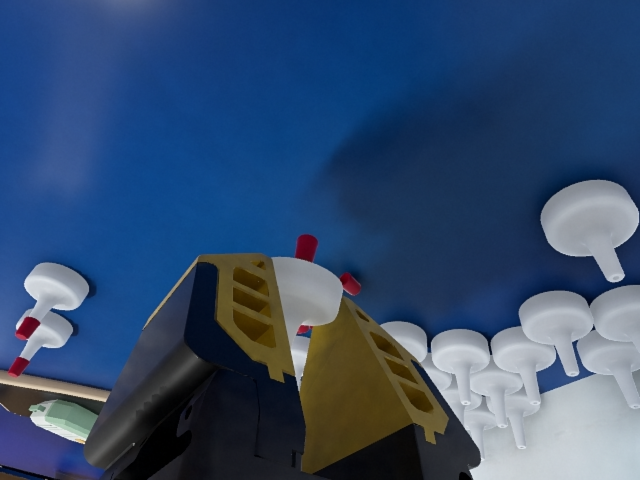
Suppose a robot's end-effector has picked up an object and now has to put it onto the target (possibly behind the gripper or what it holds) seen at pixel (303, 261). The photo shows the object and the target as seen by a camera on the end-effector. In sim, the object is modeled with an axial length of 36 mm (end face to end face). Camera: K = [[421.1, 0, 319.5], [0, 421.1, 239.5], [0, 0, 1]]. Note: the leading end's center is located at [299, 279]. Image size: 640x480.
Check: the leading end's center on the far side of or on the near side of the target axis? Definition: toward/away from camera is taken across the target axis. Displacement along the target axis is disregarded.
far side
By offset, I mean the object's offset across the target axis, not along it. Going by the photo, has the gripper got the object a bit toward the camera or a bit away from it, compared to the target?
A bit away from the camera, 2.0 mm.
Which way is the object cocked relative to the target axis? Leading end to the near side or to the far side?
near side
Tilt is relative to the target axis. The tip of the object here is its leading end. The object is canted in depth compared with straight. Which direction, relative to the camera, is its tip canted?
Toward the camera
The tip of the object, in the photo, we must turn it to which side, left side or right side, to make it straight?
left
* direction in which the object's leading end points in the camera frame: [0.23, -0.83, 0.50]
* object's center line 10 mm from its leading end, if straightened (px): [295, 301]
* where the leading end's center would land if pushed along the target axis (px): [302, 265]
